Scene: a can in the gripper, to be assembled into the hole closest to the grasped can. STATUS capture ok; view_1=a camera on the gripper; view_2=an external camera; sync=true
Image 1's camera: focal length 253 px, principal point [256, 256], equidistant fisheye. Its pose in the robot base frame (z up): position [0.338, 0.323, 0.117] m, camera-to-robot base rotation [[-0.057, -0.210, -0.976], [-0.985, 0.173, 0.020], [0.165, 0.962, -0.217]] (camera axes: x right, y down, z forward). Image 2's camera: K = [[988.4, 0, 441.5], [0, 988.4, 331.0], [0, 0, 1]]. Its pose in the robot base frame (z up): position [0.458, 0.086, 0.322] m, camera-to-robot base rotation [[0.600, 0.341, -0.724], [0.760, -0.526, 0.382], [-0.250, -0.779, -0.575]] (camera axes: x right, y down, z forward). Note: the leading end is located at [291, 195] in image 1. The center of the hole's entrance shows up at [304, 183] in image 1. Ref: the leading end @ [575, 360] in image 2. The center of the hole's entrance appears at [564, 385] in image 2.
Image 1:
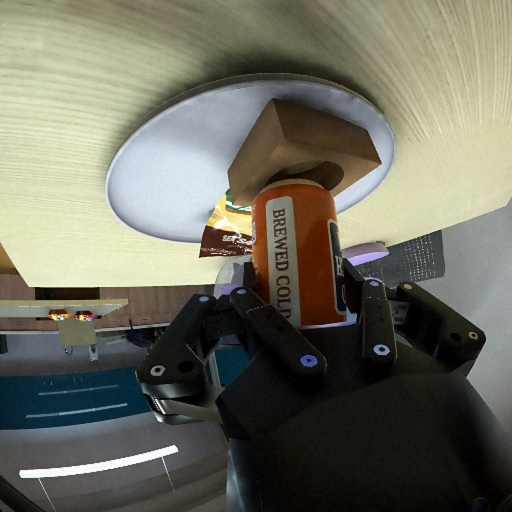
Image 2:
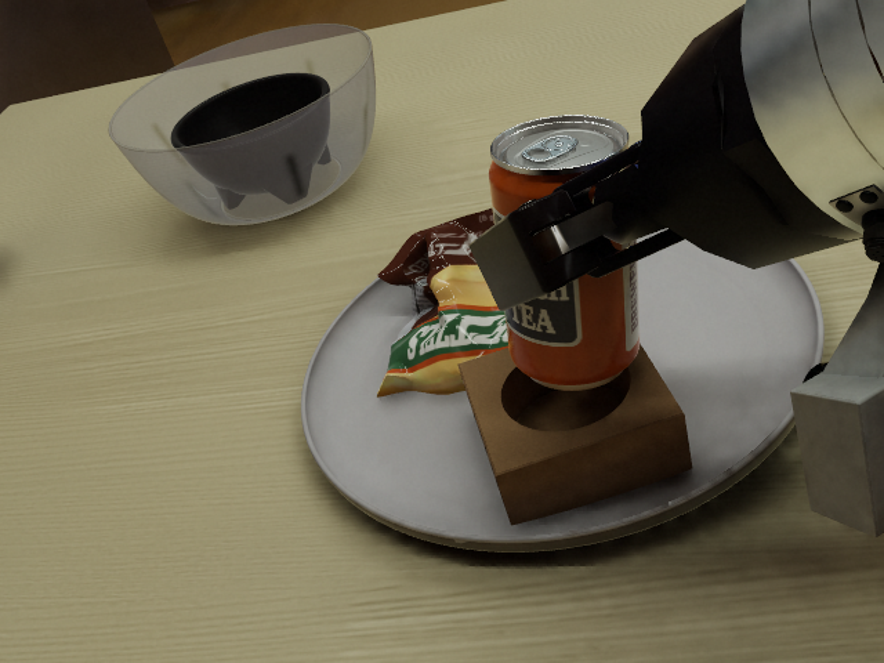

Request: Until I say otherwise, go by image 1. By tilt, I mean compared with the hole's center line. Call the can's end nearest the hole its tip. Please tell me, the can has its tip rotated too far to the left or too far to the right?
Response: Too far to the right.

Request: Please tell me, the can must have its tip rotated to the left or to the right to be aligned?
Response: To the left.

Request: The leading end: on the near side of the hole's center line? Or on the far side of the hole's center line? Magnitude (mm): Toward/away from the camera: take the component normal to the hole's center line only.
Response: 0 mm

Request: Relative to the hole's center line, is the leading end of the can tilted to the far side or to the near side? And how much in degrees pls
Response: Far side, 3°

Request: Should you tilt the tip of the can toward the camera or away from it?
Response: toward

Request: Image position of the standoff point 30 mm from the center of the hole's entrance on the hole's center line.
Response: [314, 222]

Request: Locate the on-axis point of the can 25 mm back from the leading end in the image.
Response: [295, 228]

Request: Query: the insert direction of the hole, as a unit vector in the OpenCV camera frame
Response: [-0.16, -0.96, 0.22]

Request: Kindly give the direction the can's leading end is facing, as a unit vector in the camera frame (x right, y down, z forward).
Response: [-0.03, -0.97, 0.24]

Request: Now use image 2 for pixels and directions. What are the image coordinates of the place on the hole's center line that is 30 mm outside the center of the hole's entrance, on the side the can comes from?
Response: [552, 333]

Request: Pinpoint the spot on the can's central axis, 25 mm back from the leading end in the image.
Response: [571, 313]

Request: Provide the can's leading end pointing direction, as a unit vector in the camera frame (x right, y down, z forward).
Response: [0.13, 0.83, 0.54]

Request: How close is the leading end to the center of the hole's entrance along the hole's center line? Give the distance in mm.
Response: 6 mm

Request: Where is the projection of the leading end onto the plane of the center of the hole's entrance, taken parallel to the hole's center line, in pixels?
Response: [577, 371]

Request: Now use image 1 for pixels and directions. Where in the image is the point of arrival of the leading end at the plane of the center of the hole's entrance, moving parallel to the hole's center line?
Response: [290, 187]

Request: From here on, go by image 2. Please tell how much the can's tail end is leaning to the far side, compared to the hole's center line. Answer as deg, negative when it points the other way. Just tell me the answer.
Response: +3
